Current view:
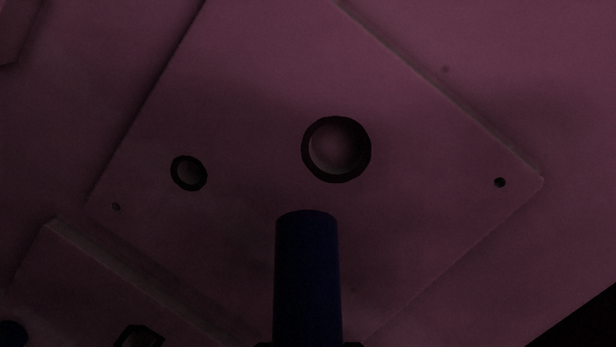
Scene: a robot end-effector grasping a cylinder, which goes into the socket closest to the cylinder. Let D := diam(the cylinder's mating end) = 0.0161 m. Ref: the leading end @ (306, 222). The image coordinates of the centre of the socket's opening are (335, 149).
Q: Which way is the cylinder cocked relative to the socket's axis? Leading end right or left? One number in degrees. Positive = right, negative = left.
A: -15
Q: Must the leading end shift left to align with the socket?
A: no
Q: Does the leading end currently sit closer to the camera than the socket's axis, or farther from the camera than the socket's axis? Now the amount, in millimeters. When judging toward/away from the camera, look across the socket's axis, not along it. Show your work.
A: Leading end at (306, 222), socket at (335, 149)
Gap along the axis ≈ 29.4 mm
Pushed straight in, it lands at (319, 177)
Its miss has a component of 30.8 px farther from the camera
Scale that way ≈ 2.97 px/mm
Offset = 30.8 / 2.97 = 10.4 mm
Final answer: 10.4 mm farther
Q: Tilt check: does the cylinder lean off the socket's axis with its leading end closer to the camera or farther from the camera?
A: closer
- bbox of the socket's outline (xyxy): [308, 123, 363, 175]
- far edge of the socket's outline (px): (328, 174)
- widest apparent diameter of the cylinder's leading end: 62 px
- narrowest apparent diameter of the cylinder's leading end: 26 px
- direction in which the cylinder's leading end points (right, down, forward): [-0.01, -0.86, 0.51]
